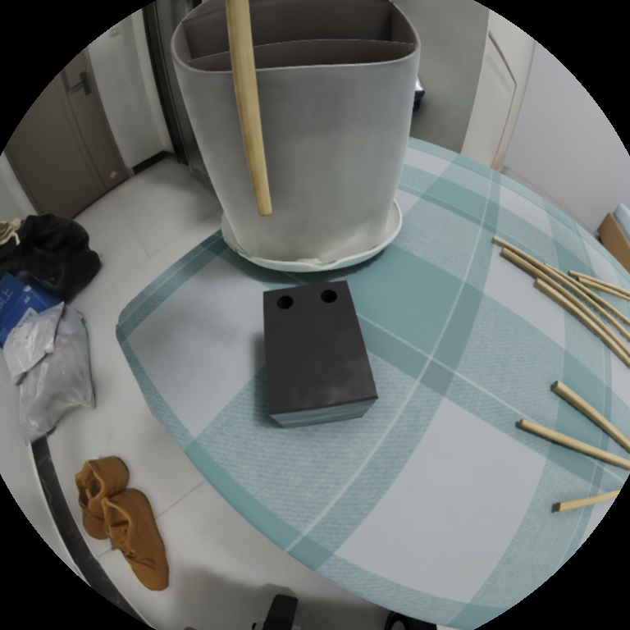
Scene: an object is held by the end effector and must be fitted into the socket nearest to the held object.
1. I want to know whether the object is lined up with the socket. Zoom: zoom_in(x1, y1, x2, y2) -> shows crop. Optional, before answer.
zoom_in(140, 150, 370, 380)
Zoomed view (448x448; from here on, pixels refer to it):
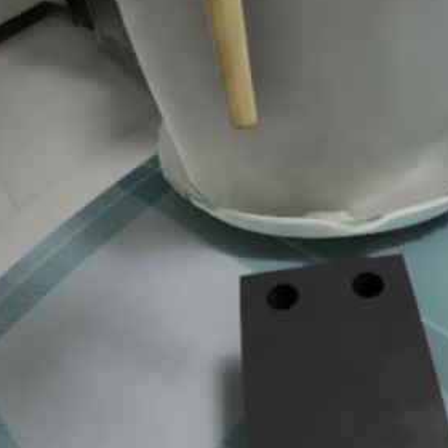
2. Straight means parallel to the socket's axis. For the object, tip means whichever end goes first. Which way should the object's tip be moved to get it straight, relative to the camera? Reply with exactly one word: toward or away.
away
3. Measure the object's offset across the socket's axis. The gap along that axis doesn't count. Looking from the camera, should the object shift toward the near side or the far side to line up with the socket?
Near side
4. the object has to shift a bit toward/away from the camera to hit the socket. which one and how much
toward, 1.6 mm
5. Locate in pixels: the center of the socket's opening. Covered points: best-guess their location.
(282, 296)
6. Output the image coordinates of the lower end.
(244, 128)
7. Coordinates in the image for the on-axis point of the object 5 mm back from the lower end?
(237, 91)
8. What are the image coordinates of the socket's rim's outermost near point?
(285, 309)
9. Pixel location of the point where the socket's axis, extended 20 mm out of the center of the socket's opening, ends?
(263, 213)
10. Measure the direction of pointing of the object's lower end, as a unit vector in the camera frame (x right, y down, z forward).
[0.07, 0.72, 0.70]
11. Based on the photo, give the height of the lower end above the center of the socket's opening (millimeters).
33.6 mm
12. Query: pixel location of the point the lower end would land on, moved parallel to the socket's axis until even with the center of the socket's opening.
(280, 290)
